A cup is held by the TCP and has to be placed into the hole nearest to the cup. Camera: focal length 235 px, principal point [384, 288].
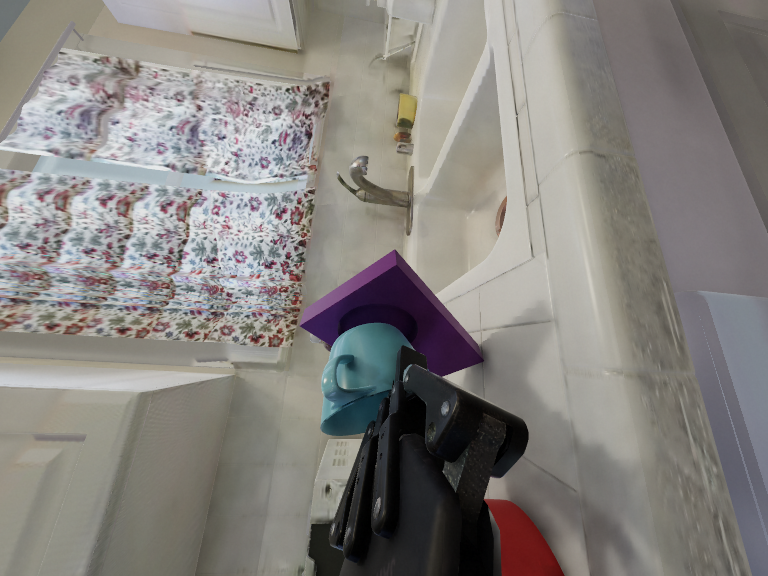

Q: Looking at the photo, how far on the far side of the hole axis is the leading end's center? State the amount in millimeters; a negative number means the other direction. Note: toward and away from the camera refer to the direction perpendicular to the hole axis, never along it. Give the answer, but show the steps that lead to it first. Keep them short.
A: Leading end at [366, 341], hole at [377, 331]
Gap along the axis ≈ 11.5 mm
Pushed straight in, it lands at [367, 332]
Its miss has a component of 0.5 px to the far side
Scale that way ≈ 0.63 px/mm
Offset = 0.5 / 0.63 = 0.8 mm
Answer: +0.8
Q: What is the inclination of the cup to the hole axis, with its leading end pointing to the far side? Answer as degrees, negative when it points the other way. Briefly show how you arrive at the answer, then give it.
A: If it were straight, the cup would be seen about 54° from end-on
It's seen about 61° from end-on
Its rear end leans 61 - 54 = 7° to the far side, so its leading end points to the near side
Answer: -7
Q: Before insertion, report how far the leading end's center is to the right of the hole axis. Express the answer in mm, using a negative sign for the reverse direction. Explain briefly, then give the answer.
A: Leading end at [366, 341], hole at [377, 331]
Gap along the axis ≈ 11.5 mm
Pushed straight in, it lands at [367, 332]
Its miss has a component of 10.7 px left
Scale that way ≈ 1.0 px/mm
Offset = 10.7 / 1.0 = 10.7 mm
Answer: -10.7
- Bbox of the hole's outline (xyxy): [337, 303, 417, 354]
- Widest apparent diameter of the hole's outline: 80 px
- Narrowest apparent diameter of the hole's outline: 51 px
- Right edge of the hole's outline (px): [417, 332]
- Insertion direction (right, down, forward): [-0.02, -0.66, 0.76]
